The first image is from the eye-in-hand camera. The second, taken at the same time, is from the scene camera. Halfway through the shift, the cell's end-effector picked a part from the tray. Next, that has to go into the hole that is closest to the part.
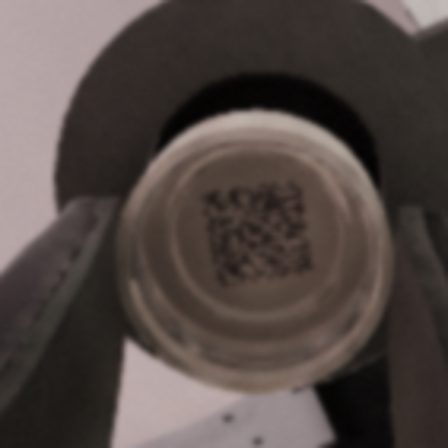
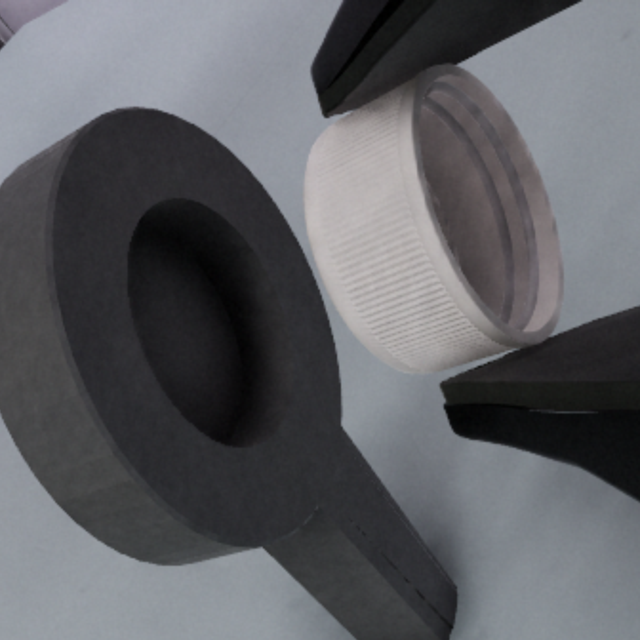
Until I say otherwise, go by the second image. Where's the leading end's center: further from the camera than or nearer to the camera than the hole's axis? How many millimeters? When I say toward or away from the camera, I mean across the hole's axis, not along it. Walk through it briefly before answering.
Leading end at [378, 251], hole at [216, 321]
Gap along the axis ≈ 23.2 mm
Pushed straight in, it lands at [214, 319]
Its miss has a component of 0.6 px nearer to the camera
Scale that way ≈ 4.47 px/mm
Offset = 0.6 / 4.47 = 0.1 mm
=> nearer, 0.1 mm
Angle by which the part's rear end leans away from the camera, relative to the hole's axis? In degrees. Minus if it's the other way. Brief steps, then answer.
If it were straight, the part would be seen about 65° from end-on
It's seen about 62° from end-on
Its rear end leans 65 - 62 = 3° nearer to the camera, so its leading end points further from the camera
=> -3
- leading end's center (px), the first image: [258, 231]
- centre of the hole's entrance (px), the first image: [265, 192]
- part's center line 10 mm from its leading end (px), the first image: [255, 255]
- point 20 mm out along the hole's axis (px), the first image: [262, 224]
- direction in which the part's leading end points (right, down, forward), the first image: [-0.03, -0.32, 0.95]
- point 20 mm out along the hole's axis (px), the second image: [354, 264]
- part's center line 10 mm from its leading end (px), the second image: [459, 217]
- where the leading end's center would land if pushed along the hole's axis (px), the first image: [262, 193]
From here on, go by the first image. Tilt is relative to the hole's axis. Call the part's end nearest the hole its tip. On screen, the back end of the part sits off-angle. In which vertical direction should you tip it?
Up
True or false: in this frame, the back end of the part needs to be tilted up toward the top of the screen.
True
